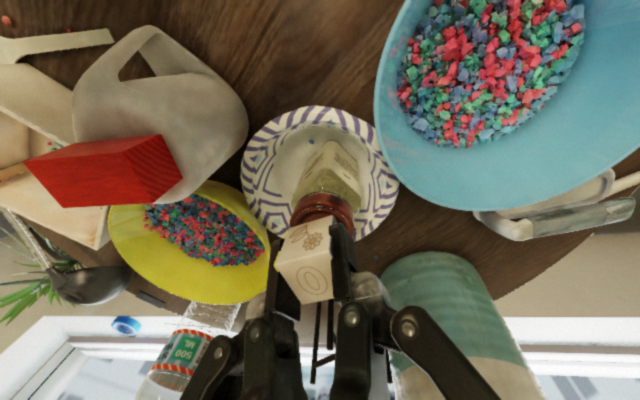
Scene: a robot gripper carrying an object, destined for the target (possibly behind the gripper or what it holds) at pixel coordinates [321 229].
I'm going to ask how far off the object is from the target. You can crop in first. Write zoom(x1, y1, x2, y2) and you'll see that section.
zoom(210, 120, 380, 290)
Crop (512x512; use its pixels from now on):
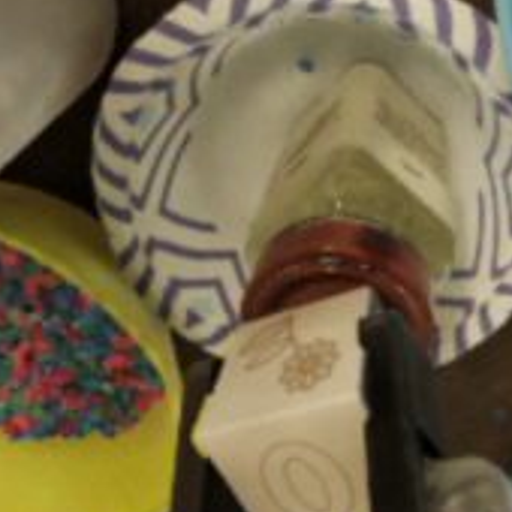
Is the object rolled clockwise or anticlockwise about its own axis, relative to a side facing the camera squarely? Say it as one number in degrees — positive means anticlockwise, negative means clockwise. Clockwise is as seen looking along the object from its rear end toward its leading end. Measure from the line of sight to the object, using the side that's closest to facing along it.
31
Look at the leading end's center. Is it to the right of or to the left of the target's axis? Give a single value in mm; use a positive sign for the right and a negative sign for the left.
0.2
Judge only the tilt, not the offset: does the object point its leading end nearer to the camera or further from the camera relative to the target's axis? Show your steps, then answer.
If it were straight, the object would be seen about 44° from end-on
It's seen about 40° from end-on
Its rear end leans 44 - 40 = 4° nearer to the camera, so its leading end points further from the camera
Answer: further
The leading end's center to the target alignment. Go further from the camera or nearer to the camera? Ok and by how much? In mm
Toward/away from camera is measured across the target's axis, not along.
6.5 mm further
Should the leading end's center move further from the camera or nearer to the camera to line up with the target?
further
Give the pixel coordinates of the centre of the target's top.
(335, 330)
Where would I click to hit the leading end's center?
(331, 364)
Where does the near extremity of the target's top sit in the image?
(346, 249)
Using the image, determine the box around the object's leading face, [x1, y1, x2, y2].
[231, 282, 428, 435]
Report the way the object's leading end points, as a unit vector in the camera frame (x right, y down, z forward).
[0.11, -0.49, 0.87]
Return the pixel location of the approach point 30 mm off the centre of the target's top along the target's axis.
(320, 435)
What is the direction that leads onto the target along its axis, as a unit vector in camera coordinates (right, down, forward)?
[0.10, -0.55, 0.83]
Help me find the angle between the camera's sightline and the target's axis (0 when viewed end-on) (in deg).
41
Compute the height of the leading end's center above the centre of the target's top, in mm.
17.7
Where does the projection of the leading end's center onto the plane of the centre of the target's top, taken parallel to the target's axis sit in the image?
(339, 308)
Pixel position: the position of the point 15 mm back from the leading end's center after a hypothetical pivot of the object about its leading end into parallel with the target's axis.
(322, 422)
